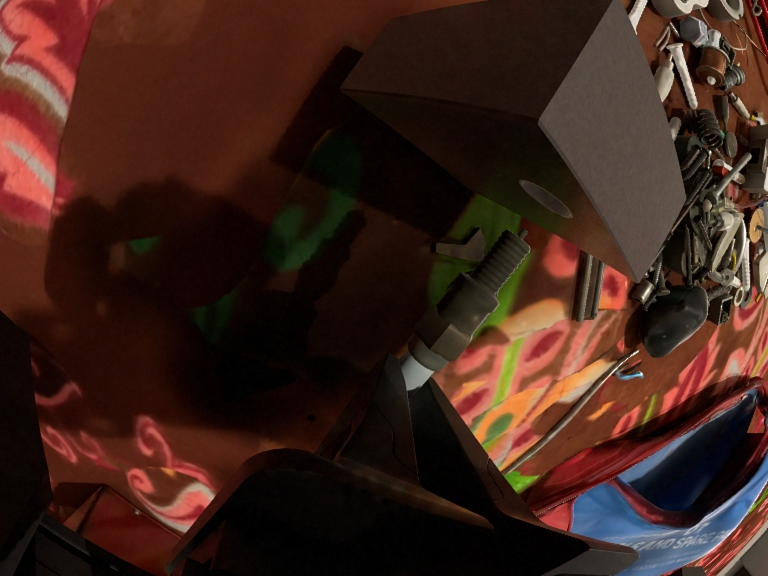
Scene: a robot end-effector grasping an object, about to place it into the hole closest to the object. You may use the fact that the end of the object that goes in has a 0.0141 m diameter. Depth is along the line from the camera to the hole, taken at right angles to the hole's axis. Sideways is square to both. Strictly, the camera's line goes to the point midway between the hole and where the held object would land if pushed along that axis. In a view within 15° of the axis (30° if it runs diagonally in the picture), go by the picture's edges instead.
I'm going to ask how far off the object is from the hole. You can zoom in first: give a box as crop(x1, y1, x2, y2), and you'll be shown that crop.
crop(390, 130, 660, 400)
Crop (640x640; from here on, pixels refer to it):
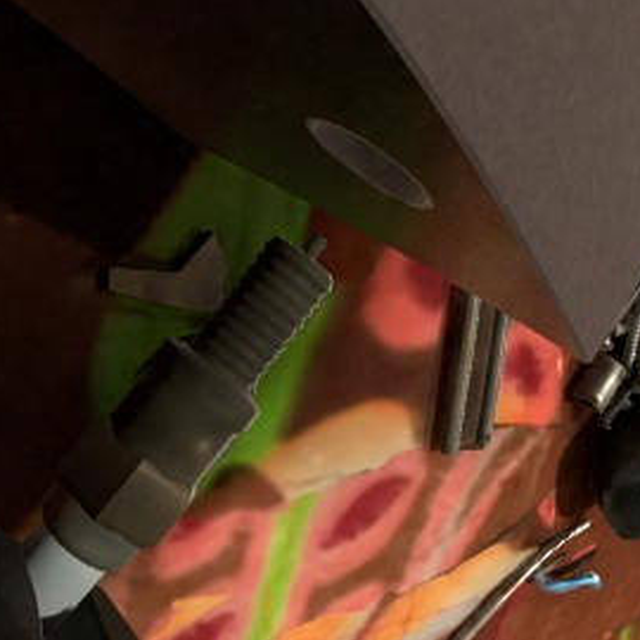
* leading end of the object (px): [320, 236]
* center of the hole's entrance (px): [369, 164]
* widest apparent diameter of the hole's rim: 139 px
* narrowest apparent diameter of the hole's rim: 30 px
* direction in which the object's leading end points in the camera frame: [0.58, -0.78, -0.22]
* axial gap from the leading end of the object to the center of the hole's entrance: 9.4 mm
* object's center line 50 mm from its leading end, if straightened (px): [77, 576]
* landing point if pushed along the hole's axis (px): [364, 170]
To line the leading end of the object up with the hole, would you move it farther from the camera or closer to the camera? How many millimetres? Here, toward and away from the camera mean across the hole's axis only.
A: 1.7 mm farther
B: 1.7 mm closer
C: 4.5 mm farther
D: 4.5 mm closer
D
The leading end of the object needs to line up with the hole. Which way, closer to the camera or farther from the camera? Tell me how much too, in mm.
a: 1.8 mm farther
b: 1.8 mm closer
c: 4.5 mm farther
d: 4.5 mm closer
d
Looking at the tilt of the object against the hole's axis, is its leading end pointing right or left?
right
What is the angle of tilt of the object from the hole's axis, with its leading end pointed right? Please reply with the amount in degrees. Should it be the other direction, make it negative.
+3
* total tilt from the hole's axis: 3°
